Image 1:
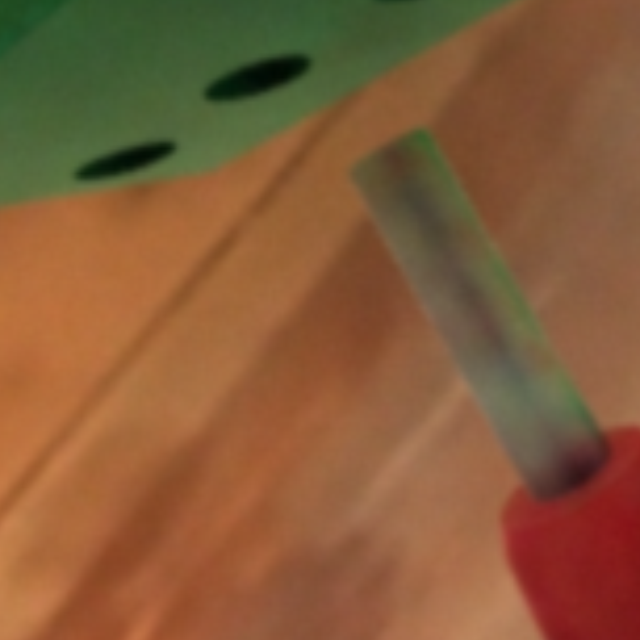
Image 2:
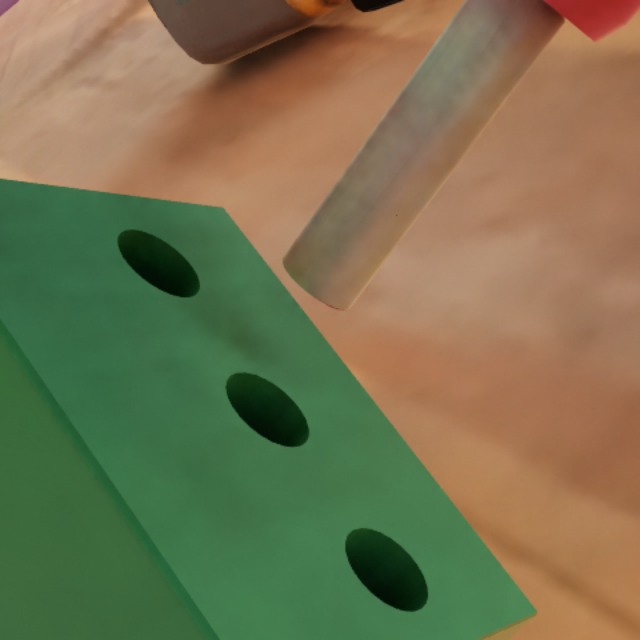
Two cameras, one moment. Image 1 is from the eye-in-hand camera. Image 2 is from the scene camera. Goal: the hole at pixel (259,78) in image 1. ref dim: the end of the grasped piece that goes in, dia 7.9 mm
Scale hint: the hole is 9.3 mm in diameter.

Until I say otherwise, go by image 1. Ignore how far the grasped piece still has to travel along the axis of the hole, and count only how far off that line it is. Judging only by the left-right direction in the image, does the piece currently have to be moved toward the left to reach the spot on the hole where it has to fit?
Yes
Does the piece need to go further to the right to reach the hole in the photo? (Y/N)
N
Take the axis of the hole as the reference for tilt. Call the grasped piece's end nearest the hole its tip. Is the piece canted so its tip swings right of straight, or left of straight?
Left
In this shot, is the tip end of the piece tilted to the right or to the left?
It's tilted to the left.
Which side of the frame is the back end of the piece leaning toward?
Right
